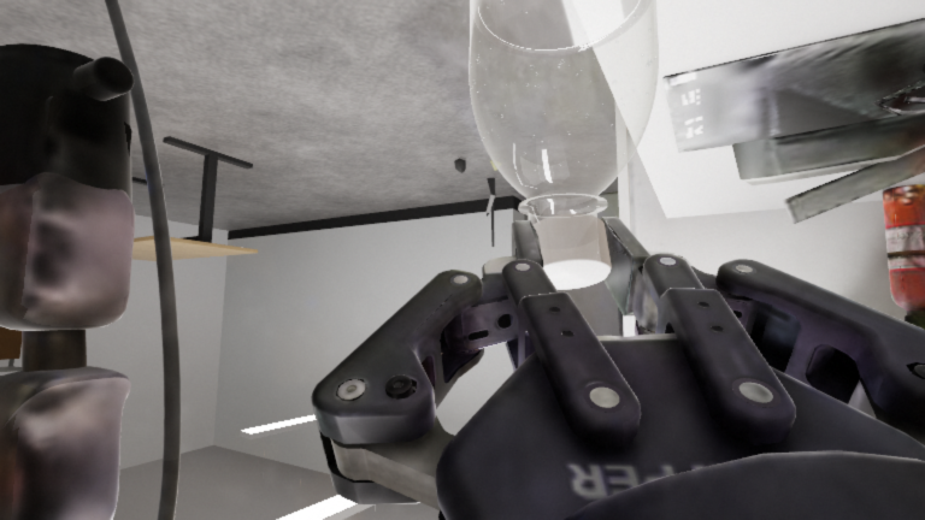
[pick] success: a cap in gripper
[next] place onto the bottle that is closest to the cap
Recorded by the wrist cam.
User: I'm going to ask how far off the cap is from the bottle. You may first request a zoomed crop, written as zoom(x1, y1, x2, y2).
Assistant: zoom(470, 170, 660, 360)
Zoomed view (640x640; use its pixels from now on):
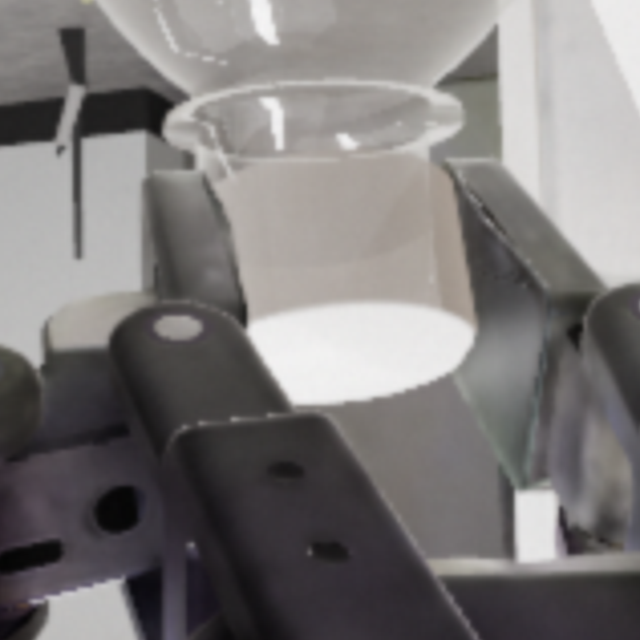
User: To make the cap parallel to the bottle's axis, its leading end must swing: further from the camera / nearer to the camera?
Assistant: Nearer
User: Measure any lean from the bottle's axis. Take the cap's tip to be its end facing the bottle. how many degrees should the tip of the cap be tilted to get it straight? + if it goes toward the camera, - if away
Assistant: +16.4°
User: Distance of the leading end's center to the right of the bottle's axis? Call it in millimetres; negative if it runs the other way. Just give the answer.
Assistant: 1
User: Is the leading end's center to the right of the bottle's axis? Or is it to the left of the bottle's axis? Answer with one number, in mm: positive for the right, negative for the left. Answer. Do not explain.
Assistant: 1
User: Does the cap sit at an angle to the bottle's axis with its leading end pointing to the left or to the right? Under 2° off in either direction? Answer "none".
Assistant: Left
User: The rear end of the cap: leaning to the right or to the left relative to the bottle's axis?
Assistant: Right
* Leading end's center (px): (319, 212)
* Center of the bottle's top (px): (310, 135)
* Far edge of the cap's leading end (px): (323, 266)
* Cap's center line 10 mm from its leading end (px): (329, 293)
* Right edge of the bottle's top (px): (463, 129)
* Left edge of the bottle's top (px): (163, 141)
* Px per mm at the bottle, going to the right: 9.0
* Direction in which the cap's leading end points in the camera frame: [-0.02, -0.91, 0.40]
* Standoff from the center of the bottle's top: 9 mm
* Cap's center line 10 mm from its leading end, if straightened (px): (321, 300)
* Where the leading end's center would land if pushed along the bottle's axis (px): (318, 135)
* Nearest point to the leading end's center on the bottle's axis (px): (311, 212)
